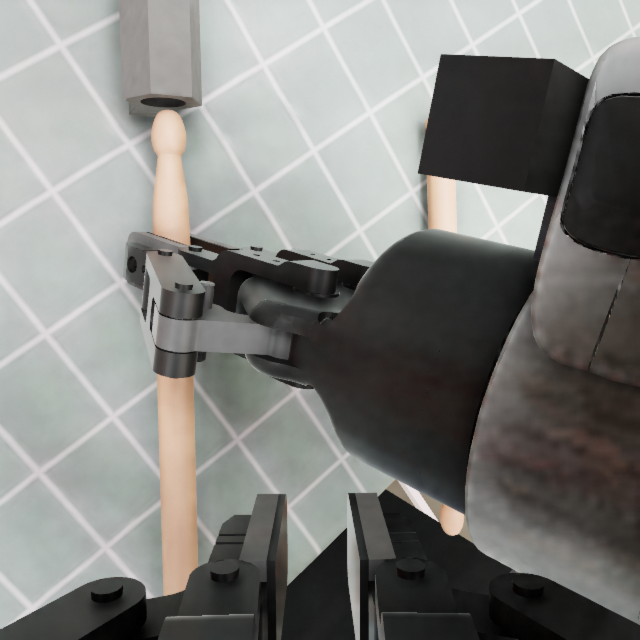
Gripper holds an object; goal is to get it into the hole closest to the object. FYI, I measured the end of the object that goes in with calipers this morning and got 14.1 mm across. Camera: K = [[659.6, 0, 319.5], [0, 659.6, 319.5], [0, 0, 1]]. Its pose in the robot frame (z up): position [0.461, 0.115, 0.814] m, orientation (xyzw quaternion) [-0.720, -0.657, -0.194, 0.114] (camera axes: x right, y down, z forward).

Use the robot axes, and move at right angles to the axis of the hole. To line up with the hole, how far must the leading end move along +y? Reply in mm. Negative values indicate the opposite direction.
-1.2

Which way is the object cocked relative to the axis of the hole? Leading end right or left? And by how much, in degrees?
0°

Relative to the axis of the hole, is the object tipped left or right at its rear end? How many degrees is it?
0°

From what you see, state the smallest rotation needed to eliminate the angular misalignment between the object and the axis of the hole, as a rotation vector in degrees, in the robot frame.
[0, 0, 0]

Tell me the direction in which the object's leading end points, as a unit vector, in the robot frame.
[-1.00, 0.06, 0.01]

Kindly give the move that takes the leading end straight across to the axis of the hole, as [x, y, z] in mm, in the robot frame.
[-0.1, -1.2, -2.8]
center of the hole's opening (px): x=163, y=102
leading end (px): x=168, y=110
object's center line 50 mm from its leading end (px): x=171, y=234
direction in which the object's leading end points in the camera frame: [0.00, -0.99, -0.11]
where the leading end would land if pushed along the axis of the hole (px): x=167, y=101
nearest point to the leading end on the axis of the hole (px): x=163, y=111
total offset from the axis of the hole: 3.0 mm
